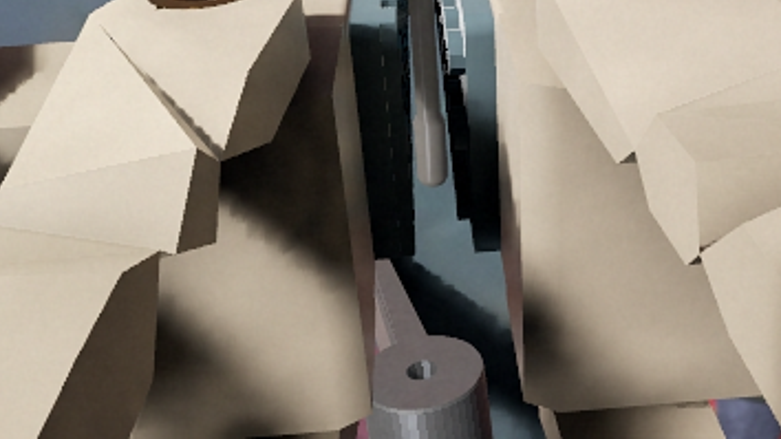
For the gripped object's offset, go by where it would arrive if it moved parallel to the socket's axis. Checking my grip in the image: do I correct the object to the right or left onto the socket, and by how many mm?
Left, 6 mm

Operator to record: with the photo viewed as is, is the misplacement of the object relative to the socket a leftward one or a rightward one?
Rightward

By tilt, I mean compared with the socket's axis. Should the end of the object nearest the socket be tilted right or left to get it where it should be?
right

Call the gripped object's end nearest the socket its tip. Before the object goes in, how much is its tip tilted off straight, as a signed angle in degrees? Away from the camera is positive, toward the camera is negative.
+5.4°

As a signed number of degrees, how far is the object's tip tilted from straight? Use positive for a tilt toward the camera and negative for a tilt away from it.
-5.4°

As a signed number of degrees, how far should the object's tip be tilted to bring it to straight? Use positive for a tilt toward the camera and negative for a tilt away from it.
+5.4°

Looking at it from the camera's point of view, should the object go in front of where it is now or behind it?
behind

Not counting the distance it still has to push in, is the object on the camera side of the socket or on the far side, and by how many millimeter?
On the camera side, 10 mm.

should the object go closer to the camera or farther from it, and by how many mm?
farther from the camera, 10 mm
